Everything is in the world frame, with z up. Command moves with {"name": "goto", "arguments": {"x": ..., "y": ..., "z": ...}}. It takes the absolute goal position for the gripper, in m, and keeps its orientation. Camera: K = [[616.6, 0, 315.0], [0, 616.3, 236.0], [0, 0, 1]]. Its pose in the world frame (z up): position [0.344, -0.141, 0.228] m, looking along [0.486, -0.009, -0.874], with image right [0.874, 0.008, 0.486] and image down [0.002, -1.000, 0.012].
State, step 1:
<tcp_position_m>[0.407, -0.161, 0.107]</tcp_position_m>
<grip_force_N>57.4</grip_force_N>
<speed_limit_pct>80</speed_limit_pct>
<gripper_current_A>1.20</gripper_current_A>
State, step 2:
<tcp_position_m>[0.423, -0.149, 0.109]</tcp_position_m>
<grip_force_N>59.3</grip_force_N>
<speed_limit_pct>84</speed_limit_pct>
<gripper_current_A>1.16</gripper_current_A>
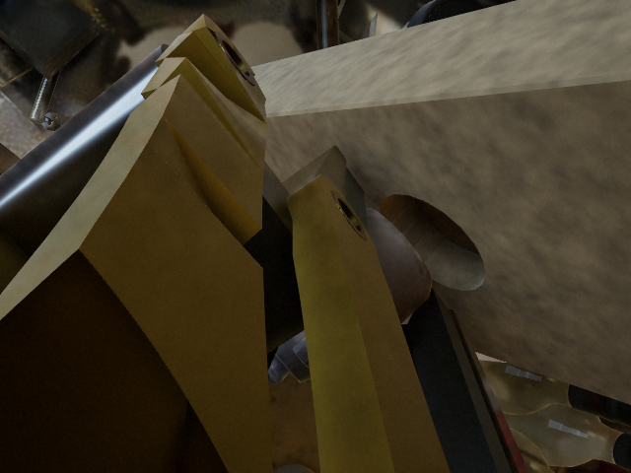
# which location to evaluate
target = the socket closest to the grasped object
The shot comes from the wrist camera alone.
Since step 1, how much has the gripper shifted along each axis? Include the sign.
[0.016, 0.012, 0.002]

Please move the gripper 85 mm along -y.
{"name": "goto", "arguments": {"x": 0.423, "y": -0.234, "z": 0.109}}

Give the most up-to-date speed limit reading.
84%
